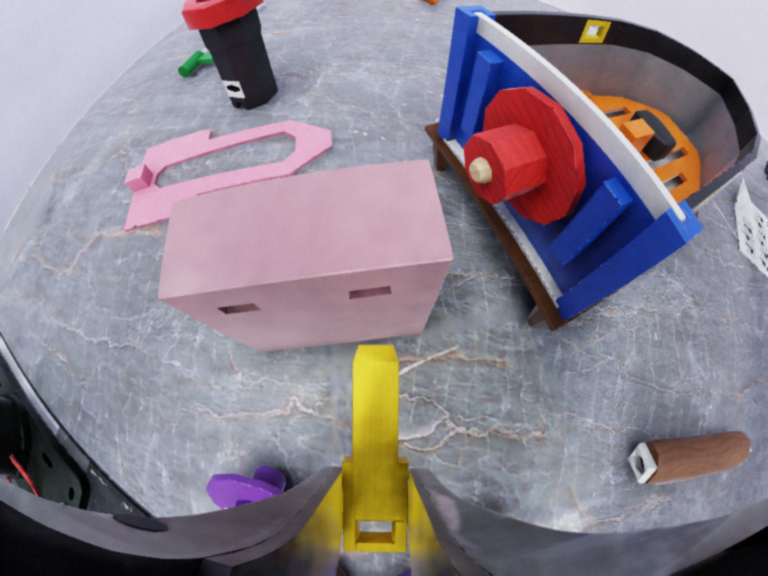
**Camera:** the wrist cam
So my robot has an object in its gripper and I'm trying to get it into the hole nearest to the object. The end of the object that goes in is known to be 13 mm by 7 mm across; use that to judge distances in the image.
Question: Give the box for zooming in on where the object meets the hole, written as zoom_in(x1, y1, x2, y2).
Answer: zoom_in(170, 200, 480, 510)
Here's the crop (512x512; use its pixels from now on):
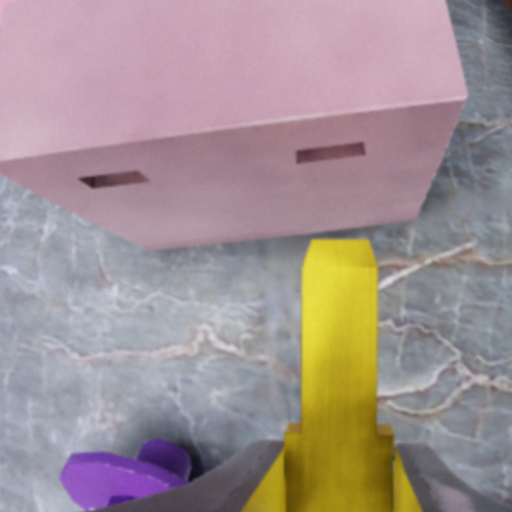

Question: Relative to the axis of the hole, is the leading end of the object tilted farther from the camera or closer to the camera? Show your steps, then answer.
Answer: If it were straight, the object would be seen about 79° from end-on
It's seen about 87° from end-on
Its tail end leans 87 - 79 = 8° farther from the camera, so its leading end points closer to the camera
=> closer

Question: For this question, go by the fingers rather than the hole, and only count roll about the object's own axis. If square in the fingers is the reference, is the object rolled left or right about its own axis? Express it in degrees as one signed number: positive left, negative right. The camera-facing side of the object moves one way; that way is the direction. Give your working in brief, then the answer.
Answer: Across its leading end, its midline runs from x=309, y=239 to x=371, y=239
Square in the fingers, that would run from x=309, y=239 to x=371, y=239
So it's rolled about 0°
=> 0

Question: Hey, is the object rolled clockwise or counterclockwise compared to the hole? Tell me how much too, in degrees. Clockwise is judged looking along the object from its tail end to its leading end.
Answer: counterclockwise, 1°

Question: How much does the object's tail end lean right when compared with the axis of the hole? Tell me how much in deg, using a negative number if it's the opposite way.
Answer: -8

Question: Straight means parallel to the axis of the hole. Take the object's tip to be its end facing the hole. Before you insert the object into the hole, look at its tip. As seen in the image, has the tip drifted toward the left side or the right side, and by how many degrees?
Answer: The right side, 8 degrees

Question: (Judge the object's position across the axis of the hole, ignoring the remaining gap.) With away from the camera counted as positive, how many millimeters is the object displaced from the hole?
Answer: -3.9 mm

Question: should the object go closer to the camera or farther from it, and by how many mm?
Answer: farther from the camera, 3.9 mm
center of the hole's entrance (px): x=329, y=153
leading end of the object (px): x=340, y=239
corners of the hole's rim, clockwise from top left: x=292, y=150, x=365, y=141, x=365, y=155, x=296, y=163
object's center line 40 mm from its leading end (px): x=339, y=458
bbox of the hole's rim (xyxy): [292, 141, 365, 163]
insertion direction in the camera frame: [-0.13, -0.93, 0.34]
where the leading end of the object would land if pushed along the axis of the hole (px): x=329, y=146
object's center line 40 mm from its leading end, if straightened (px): x=370, y=464
